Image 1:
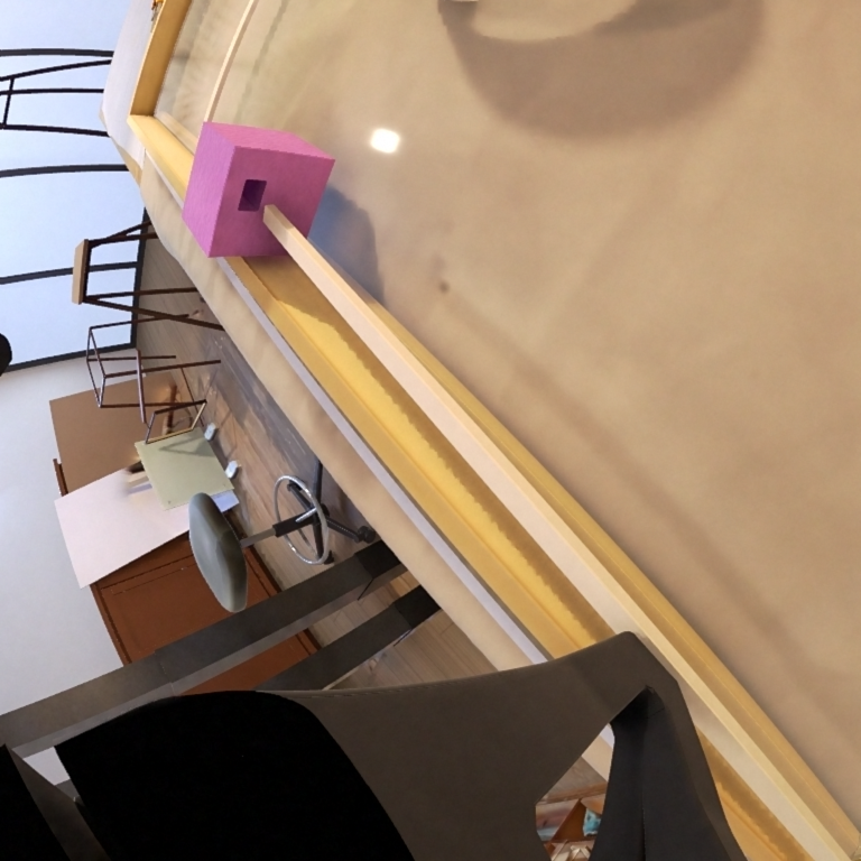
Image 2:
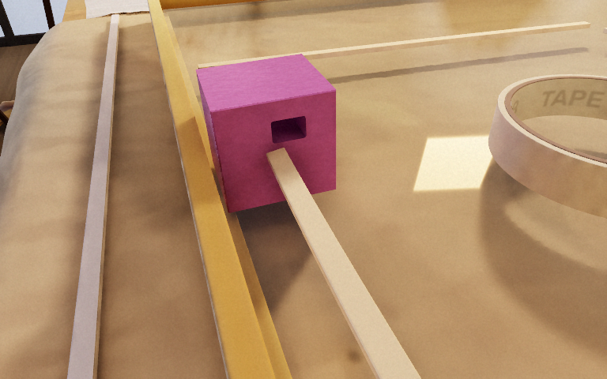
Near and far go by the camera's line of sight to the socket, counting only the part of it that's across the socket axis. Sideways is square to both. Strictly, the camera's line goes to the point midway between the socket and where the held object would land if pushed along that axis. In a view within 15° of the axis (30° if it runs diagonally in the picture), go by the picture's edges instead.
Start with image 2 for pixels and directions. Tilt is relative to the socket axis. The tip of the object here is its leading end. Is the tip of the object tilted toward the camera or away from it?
away
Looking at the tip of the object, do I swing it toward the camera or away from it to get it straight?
Toward
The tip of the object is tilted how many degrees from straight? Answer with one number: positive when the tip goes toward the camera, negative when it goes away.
-2°
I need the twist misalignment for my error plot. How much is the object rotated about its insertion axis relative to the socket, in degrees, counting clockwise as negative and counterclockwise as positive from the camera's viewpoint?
9°
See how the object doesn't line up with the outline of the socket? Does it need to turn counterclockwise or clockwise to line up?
clockwise
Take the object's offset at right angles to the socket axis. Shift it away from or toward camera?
Toward
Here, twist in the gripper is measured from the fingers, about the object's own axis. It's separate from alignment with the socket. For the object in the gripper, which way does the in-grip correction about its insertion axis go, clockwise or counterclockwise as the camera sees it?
clockwise
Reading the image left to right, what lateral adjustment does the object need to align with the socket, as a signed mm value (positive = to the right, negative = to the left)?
+7.0 mm
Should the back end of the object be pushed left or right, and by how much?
Left, 2°
